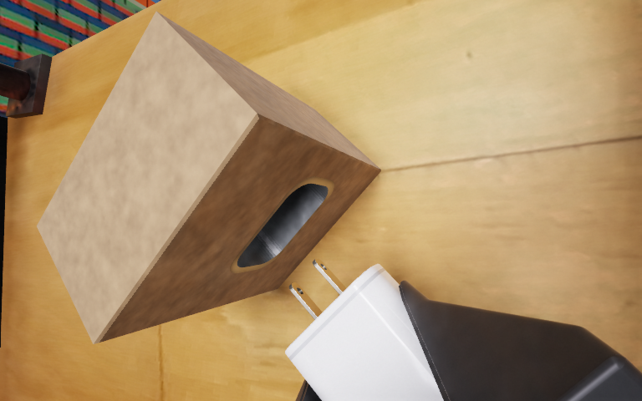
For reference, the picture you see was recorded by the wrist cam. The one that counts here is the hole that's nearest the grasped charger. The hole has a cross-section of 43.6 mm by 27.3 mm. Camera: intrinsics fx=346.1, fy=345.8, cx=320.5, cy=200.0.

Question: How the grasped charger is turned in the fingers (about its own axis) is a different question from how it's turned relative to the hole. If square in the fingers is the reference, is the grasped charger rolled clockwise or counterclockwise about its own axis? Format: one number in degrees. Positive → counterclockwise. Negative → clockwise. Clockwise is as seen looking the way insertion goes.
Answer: 1
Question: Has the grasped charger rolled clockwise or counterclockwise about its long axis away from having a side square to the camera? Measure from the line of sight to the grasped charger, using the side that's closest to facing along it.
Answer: Counterclockwise
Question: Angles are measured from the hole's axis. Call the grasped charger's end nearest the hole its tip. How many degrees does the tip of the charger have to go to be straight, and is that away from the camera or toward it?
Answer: 4°, away from the camera
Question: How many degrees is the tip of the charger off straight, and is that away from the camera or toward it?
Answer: 4°, toward the camera
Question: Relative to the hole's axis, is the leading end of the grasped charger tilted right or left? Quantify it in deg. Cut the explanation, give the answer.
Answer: 1 degree left
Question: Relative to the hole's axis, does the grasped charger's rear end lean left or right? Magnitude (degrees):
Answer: 1 degree right
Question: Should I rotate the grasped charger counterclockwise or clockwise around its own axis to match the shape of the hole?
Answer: Counterclockwise
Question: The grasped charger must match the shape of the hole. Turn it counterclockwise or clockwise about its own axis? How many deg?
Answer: 7 degrees counterclockwise
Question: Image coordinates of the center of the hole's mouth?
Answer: (284, 227)
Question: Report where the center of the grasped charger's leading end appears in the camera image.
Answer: (303, 272)
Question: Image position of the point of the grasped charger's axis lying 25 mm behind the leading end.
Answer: (350, 326)
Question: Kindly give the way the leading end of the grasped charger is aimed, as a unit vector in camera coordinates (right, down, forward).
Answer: [-0.66, -0.69, 0.30]
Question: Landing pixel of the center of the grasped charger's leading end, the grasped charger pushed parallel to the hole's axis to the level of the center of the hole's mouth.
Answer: (273, 235)
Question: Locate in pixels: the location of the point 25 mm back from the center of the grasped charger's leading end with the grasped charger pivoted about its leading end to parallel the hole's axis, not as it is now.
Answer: (349, 327)
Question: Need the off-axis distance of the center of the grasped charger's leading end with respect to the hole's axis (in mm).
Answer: 5.3
